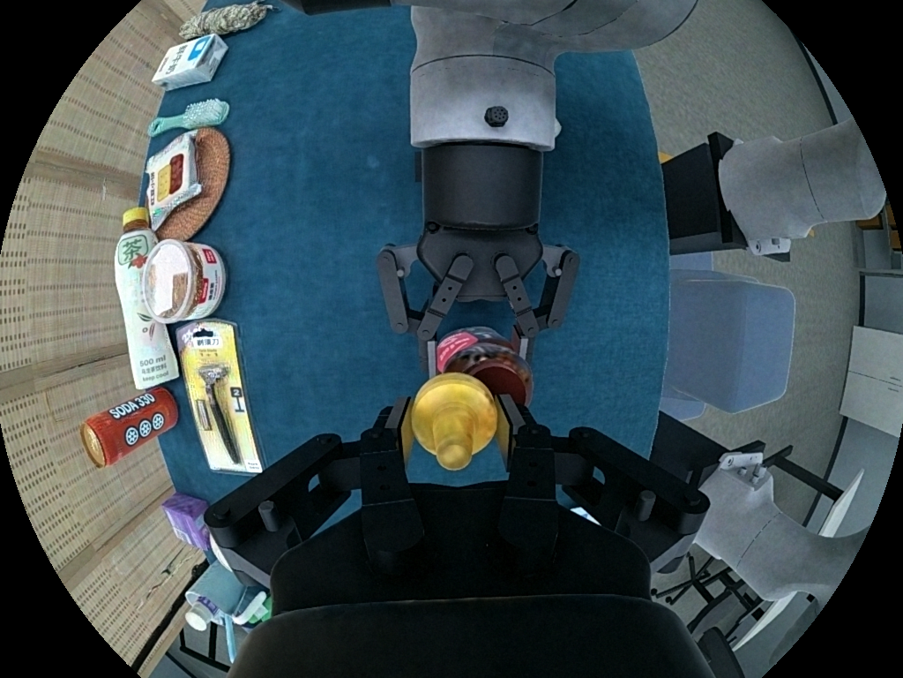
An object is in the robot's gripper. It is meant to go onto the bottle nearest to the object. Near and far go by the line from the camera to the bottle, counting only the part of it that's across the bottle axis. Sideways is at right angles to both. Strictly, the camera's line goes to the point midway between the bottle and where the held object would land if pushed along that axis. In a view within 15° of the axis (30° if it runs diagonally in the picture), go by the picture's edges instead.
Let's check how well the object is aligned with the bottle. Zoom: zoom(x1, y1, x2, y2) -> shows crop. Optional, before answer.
zoom(370, 350, 590, 570)
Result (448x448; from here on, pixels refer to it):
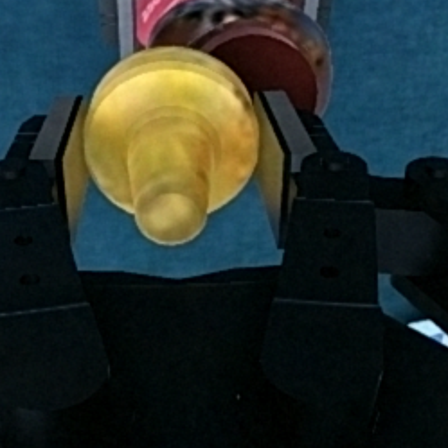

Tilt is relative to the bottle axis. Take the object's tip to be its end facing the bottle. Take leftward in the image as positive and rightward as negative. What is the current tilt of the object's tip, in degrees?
-3°

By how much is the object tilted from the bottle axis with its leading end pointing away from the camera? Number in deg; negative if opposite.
1

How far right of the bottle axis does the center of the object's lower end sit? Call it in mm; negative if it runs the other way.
-22.5

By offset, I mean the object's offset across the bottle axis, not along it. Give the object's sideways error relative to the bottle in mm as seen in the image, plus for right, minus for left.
-22.5 mm
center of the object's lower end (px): (170, 124)
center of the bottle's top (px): (253, 99)
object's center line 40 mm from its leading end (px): (172, 197)
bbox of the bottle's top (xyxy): [186, 35, 317, 158]
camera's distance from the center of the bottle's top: 17.8 cm
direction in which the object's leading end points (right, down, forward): [0.00, -0.14, 0.99]
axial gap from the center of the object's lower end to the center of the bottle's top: 12.5 mm
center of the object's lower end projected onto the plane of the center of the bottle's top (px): (167, 108)
